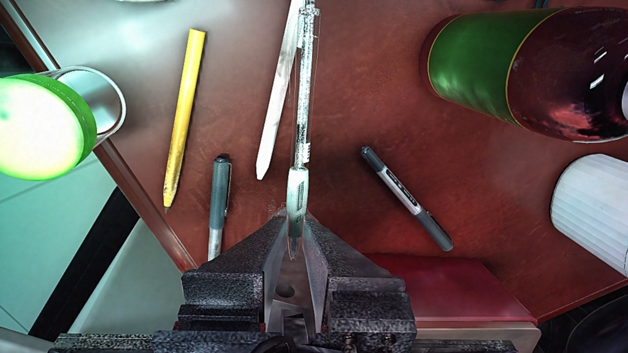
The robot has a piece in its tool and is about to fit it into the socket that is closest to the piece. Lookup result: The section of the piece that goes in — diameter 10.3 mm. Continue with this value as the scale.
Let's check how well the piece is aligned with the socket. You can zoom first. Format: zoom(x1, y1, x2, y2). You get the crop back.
zoom(230, 190, 350, 310)
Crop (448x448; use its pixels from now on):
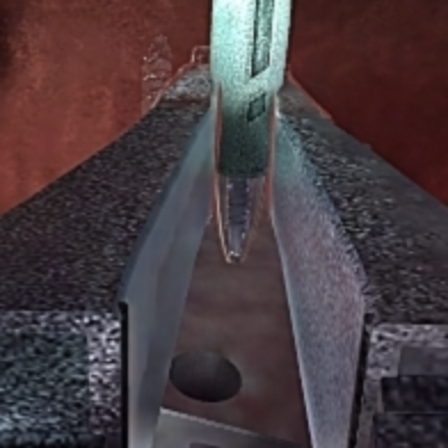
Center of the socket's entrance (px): (204, 375)
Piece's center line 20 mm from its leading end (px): (242, 146)
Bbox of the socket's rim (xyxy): [167, 350, 241, 402]
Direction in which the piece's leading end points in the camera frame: [-0.08, 0.94, 0.34]
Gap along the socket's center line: 21 mm
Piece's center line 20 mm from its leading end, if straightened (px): (262, 149)
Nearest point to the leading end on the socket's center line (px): (231, 269)
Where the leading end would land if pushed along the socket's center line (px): (208, 365)
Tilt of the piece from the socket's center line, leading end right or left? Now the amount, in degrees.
8.8° right
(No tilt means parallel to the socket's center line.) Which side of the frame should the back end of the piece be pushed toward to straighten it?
Right
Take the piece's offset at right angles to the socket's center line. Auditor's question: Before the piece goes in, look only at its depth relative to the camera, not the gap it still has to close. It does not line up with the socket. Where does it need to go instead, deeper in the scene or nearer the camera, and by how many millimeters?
Nearer the camera, 3 mm
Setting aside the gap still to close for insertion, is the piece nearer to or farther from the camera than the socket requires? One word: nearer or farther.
farther
